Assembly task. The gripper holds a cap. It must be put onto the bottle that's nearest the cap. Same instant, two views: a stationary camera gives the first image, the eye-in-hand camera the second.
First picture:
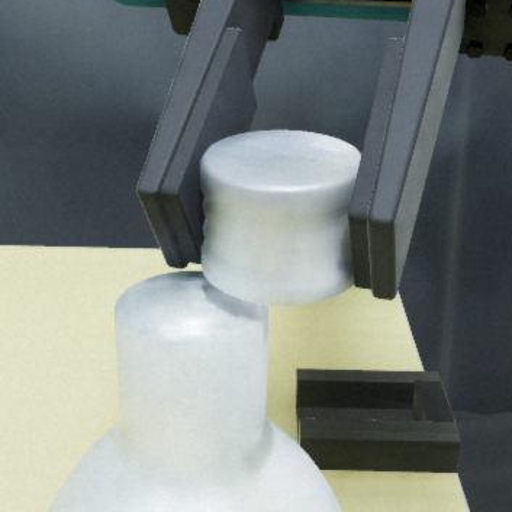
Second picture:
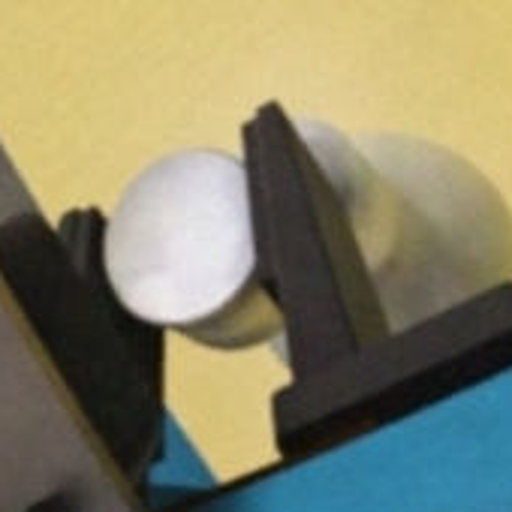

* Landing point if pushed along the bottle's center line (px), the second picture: (247, 275)
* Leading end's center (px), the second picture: (239, 270)
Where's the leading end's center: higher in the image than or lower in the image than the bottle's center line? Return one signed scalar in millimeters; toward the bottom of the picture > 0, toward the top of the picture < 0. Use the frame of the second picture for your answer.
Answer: 15.3
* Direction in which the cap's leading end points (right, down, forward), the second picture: [0.37, 0.33, 0.87]
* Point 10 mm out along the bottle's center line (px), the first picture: (191, 253)
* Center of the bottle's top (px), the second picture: (290, 188)
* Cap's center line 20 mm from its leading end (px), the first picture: (283, 167)
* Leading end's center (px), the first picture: (280, 269)
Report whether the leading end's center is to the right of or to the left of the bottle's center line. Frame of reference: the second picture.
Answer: Left
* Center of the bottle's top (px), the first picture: (192, 305)
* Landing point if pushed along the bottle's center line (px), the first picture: (280, 287)
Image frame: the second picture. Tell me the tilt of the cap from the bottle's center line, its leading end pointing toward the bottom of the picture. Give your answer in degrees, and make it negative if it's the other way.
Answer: 1
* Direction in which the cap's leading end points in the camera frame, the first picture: [0.00, 0.93, 0.36]
